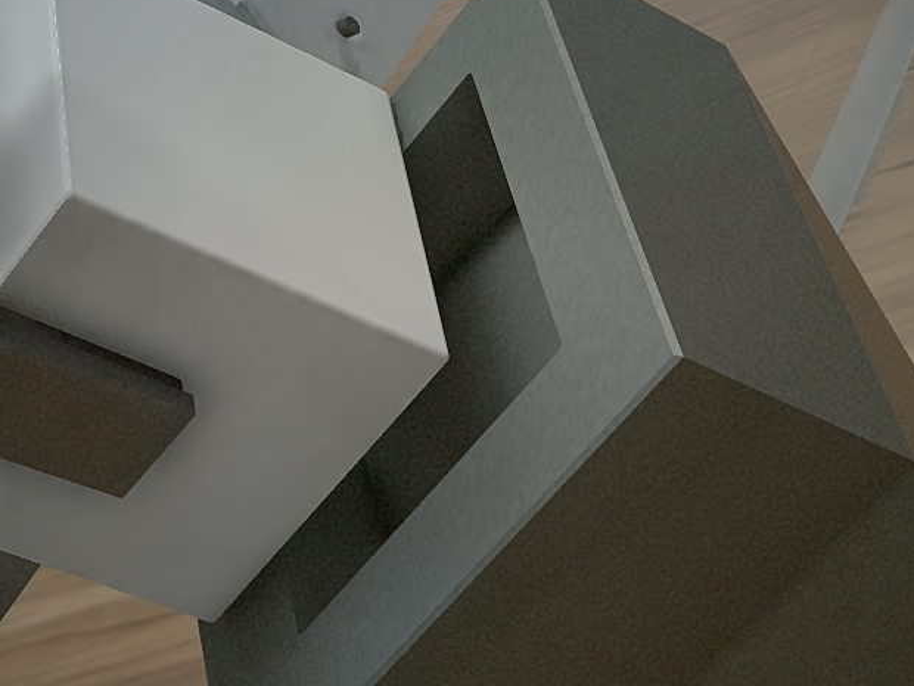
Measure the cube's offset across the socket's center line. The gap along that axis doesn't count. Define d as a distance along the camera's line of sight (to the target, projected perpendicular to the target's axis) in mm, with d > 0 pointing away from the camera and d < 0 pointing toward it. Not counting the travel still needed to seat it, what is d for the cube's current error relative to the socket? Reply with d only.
22.2

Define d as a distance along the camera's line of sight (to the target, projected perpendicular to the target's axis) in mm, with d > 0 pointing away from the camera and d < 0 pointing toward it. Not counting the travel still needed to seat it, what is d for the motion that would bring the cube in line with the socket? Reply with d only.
-22.2

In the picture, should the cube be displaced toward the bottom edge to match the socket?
No

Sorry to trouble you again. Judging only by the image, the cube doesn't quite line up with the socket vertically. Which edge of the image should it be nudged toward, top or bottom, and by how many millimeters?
Top, 6.0 mm

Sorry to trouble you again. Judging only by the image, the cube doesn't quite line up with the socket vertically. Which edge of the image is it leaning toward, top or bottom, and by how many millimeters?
Bottom, 6.0 mm
